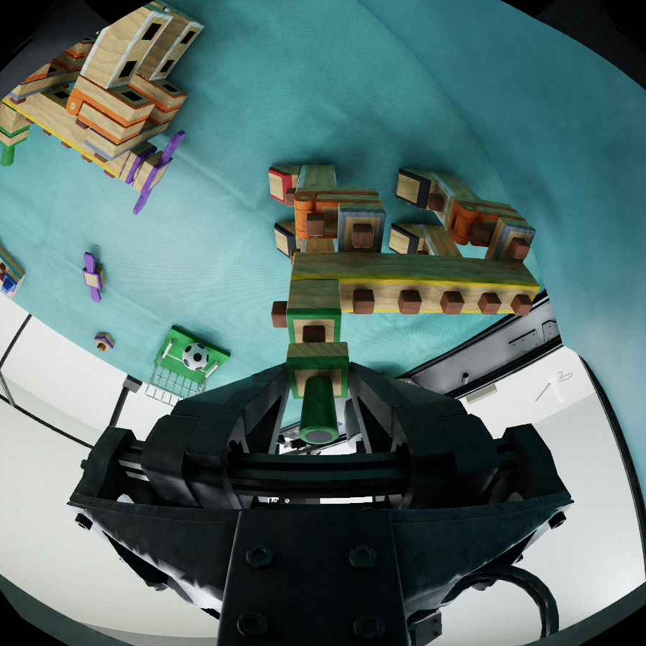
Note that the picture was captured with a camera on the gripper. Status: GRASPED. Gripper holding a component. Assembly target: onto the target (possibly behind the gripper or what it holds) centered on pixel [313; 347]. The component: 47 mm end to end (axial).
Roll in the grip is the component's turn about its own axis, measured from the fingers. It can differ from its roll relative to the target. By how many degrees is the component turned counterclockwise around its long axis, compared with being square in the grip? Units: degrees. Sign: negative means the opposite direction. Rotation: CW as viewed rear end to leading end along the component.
1.9

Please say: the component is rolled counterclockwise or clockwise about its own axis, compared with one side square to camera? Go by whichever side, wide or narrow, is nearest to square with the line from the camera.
Counterclockwise

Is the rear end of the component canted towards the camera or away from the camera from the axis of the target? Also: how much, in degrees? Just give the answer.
Towards, 5.0 deg

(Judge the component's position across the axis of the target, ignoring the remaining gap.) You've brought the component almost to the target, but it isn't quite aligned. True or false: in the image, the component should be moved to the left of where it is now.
True

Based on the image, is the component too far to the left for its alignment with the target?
No

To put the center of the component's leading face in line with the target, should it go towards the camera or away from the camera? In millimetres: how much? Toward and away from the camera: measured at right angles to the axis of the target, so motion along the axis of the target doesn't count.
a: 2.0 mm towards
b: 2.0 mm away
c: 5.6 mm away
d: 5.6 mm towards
a

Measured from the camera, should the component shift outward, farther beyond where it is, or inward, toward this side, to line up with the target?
Inward

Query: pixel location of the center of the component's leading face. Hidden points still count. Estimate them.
[319, 360]

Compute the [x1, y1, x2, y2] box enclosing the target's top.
[302, 340, 325, 354]

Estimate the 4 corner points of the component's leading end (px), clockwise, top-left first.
[287, 341], [347, 340], [346, 376], [294, 378]

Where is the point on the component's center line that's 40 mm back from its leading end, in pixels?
[318, 423]

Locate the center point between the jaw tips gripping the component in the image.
[319, 366]

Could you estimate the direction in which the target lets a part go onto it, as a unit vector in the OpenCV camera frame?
[-0.01, -0.74, 0.67]

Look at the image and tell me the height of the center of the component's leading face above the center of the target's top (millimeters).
7.6 mm

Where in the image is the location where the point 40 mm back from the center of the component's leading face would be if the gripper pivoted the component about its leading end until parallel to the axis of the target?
[318, 426]

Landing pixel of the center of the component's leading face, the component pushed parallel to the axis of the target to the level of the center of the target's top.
[319, 350]

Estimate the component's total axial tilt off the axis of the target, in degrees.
5.0 deg
